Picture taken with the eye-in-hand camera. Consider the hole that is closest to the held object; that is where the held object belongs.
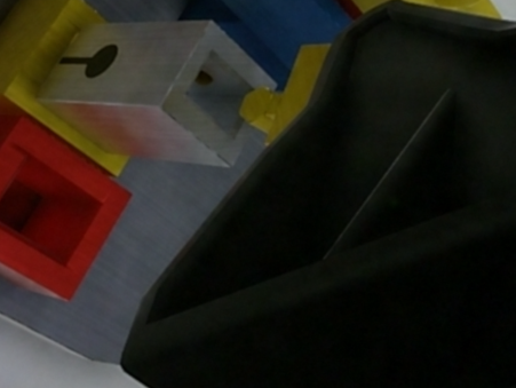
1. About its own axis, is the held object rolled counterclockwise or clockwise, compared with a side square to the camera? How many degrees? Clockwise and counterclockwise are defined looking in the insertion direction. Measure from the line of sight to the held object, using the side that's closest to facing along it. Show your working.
Across its leading end, its midline runs from (259, 127) to (268, 103)
Square to the camera, that would run from (263, 128) to (264, 102)
So it's rolled about 22° clockwise
So: 22° clockwise
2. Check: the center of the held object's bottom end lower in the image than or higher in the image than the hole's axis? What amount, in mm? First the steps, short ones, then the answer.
Leading end at (264, 115), hole at (222, 94)
Gap along the axis ≈ 3.3 mm
Pushed straight in, it lands at (253, 114)
Its miss has a component of 18.4 px down in the image
Scale that way ≈ 4.92 px/mm
Offset = 18.4 / 4.92 = 3.7 mm
So: 3.7 mm lower
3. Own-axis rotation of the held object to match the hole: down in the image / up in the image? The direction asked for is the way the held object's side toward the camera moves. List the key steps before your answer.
Across its leading end, its midline runs from (259, 127) to (268, 103)
Matched to the hole, that would run from (257, 126) to (270, 104)
So it's rolled about 11° down in the image
So: up
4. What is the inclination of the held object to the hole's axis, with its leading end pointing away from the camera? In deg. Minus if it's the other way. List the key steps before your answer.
Leading end at (264, 115)
10 mm back along its center line: (294, 116)
If it were straight, that would be at (298, 117)
The difference has a component of 4.2 px toward the camera
At about 3.65 px/mm, that's 4.2 / 3.65 = 1.2 mm
Its back end leans asin(1.2 / 10) = 7° that way, so its leading end points away from the camera
So: 7
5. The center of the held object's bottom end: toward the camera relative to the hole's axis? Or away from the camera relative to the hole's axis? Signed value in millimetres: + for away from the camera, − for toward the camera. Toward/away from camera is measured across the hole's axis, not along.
8.3
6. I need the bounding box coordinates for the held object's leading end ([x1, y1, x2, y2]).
[236, 91, 289, 139]
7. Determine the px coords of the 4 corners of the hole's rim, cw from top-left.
(211, 51), (256, 94), (233, 136), (185, 95)
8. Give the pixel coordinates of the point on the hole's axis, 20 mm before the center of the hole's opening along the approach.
(293, 97)
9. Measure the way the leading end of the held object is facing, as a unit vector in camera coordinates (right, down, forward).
[-0.73, -0.01, 0.68]
